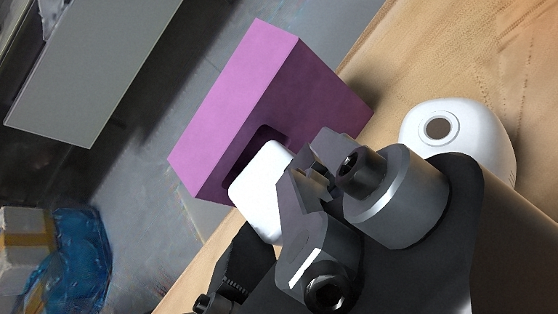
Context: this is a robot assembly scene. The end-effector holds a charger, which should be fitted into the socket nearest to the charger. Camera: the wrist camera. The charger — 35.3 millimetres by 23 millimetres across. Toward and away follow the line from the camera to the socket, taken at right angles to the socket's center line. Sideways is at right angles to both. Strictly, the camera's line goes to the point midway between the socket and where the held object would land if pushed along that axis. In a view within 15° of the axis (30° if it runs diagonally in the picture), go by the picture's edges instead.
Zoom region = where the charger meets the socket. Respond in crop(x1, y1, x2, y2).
crop(180, 70, 320, 210)
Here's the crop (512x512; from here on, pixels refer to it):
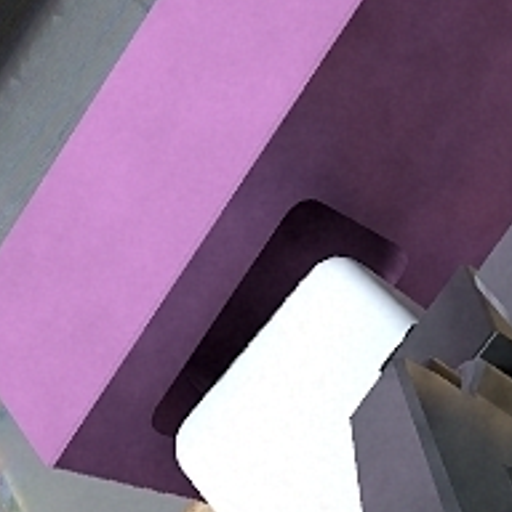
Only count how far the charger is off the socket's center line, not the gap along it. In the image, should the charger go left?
No
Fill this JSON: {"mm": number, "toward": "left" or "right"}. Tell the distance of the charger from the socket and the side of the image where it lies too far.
{"mm": 2.3, "toward": "left"}
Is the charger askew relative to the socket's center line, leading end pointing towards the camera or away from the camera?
Towards
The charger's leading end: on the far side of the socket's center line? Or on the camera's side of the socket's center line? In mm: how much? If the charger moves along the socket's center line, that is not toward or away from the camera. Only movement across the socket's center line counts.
Far side, 0.5 mm
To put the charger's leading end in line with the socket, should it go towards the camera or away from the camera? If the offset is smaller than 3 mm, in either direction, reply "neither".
neither
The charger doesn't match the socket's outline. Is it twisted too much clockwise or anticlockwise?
clockwise
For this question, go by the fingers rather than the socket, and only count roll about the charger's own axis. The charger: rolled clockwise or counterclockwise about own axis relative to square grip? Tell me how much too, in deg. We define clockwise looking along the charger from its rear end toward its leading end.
Clockwise, 7 degrees
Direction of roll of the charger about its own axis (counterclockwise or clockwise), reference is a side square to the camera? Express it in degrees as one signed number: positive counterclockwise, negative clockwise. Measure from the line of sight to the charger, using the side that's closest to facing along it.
12
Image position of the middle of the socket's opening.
[284, 338]
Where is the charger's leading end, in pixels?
[287, 365]
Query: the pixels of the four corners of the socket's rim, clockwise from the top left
[301, 191], [415, 254], [269, 464], [141, 428]
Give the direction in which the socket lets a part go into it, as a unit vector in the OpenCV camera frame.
[-0.57, -0.51, 0.65]
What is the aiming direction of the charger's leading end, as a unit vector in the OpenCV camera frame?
[-0.58, -0.56, 0.60]
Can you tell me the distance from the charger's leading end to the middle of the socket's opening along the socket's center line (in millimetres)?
3.5 mm
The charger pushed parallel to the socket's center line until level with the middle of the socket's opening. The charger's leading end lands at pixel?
[274, 351]
